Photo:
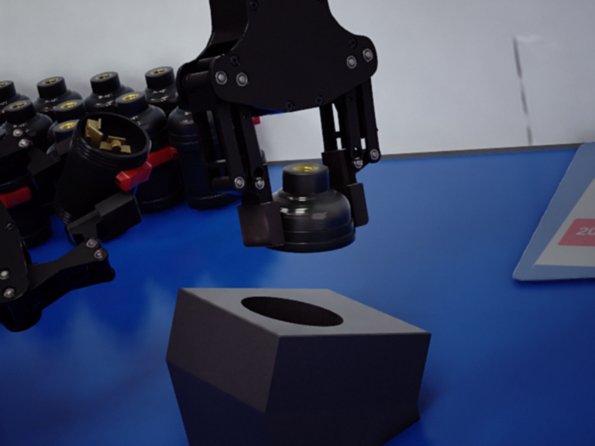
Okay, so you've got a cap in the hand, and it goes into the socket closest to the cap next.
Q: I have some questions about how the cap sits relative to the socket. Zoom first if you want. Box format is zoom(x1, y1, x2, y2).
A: zoom(150, 70, 430, 350)
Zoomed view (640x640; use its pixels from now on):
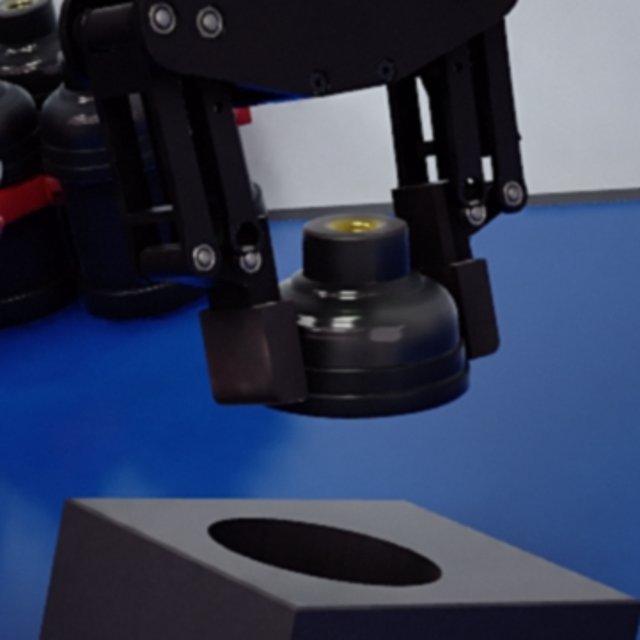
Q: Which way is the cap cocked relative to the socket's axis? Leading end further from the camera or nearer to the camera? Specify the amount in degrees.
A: 6° further
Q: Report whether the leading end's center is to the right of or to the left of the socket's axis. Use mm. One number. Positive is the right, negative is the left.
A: 0.3
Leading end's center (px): (358, 388)
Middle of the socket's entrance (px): (325, 551)
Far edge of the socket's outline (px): (329, 526)
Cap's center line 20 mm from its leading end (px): (356, 283)
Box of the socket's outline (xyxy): [207, 517, 441, 586]
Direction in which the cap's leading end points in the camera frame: [0.02, 0.97, 0.26]
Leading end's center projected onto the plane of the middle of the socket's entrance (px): (326, 550)
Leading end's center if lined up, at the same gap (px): (356, 389)
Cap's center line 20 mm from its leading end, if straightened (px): (378, 283)
